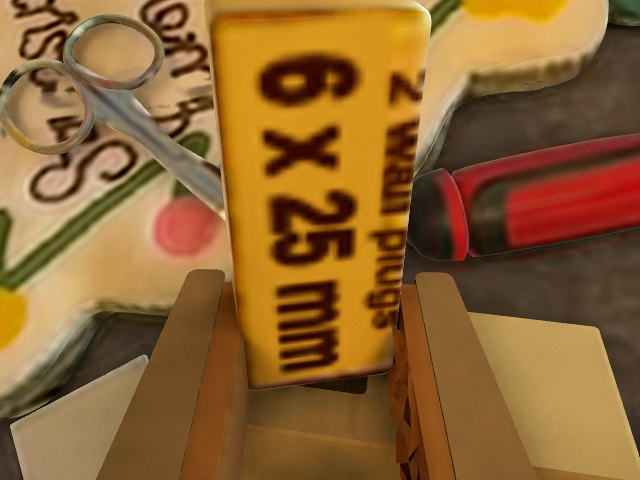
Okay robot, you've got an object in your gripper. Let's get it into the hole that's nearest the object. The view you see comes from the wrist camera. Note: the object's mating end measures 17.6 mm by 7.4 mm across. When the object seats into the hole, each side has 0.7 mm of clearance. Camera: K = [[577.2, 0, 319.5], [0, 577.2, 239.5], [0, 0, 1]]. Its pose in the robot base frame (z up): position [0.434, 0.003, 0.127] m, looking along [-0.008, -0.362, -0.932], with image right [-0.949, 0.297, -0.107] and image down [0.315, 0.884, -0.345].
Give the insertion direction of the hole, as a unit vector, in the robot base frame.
[0.26, 0.49, -0.83]

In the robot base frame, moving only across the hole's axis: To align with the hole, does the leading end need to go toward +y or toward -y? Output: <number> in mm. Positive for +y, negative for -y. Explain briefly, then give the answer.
Move to the right ≈ -2.3 mm, along [-0.95, 0.29, -0.13]
Move further from the camera ≈ 3.7 mm, along [-0.17, -0.82, -0.54]
y: -2.3 × 0.29 + 3.7 × -0.82 = -3.7 mm
=> -3.7

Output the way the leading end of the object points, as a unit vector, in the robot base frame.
[0.27, 0.50, -0.83]

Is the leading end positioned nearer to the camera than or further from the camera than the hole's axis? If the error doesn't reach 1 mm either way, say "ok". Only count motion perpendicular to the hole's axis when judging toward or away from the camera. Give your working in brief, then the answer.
Leading end at (314, 362), hole at (295, 357)
Gap along the axis ≈ 3.2 mm
Pushed straight in, it lands at (314, 380)
Its miss has a component of 22.5 px nearer to the camera
Scale that way ≈ 6.14 px/mm
Offset = 22.5 / 6.14 = 3.7 mm
=> nearer

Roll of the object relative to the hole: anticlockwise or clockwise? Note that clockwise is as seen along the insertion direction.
anticlockwise

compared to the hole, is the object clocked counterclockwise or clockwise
counterclockwise

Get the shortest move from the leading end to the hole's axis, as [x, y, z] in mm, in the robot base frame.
[1.6, -3.7, -1.7]

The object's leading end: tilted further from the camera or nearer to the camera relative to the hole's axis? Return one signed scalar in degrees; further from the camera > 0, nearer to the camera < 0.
0

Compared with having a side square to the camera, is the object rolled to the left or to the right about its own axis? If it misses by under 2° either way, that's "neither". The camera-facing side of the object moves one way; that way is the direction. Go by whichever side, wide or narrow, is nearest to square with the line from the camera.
right

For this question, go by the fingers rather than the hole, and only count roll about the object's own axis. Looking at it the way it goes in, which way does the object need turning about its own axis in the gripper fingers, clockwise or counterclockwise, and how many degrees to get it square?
11° clockwise

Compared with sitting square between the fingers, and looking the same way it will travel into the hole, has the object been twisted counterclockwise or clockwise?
counterclockwise
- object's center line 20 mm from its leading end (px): (316, 224)
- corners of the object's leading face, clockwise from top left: (238, 349), (376, 331), (393, 375), (243, 396)
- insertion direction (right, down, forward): [-0.01, 0.80, 0.59]
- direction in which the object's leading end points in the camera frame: [-0.02, 0.81, 0.59]
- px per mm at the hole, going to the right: 7.8
